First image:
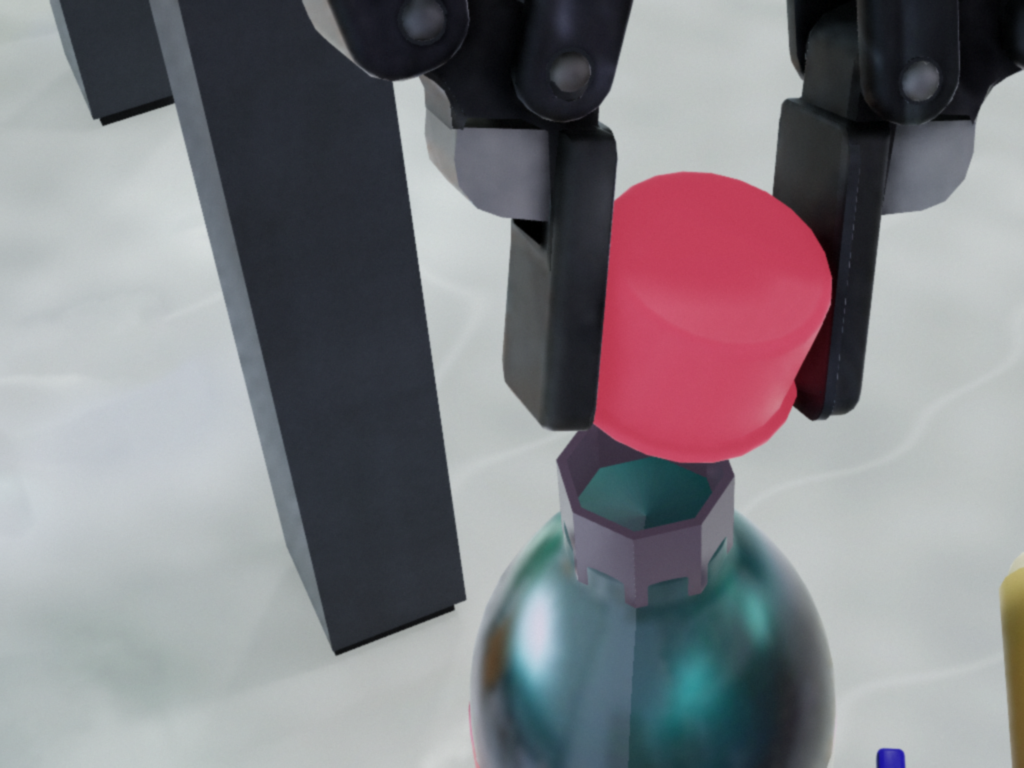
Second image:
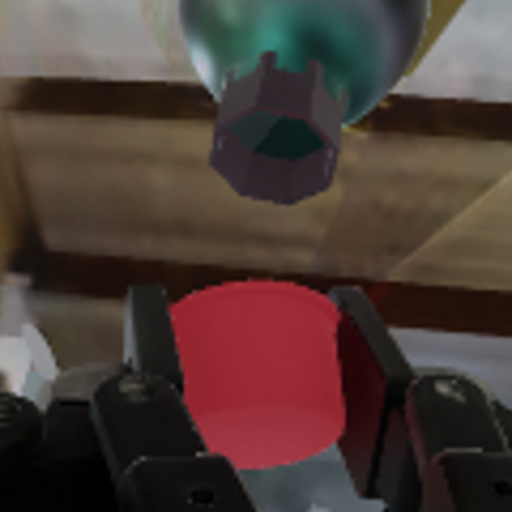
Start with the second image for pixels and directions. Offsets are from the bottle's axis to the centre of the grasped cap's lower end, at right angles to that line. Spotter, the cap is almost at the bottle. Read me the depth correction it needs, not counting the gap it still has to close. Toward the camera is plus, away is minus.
+10.0 mm
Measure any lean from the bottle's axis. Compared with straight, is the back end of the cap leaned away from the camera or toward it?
Away from the camera
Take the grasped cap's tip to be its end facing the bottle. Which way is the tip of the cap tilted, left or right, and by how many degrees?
Left, 14 degrees
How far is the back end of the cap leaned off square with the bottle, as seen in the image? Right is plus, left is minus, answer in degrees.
14°
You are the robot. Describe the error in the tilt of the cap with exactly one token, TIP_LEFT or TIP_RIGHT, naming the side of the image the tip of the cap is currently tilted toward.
TIP_LEFT
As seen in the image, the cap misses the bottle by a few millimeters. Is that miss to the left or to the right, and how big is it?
To the right, 1.4 mm
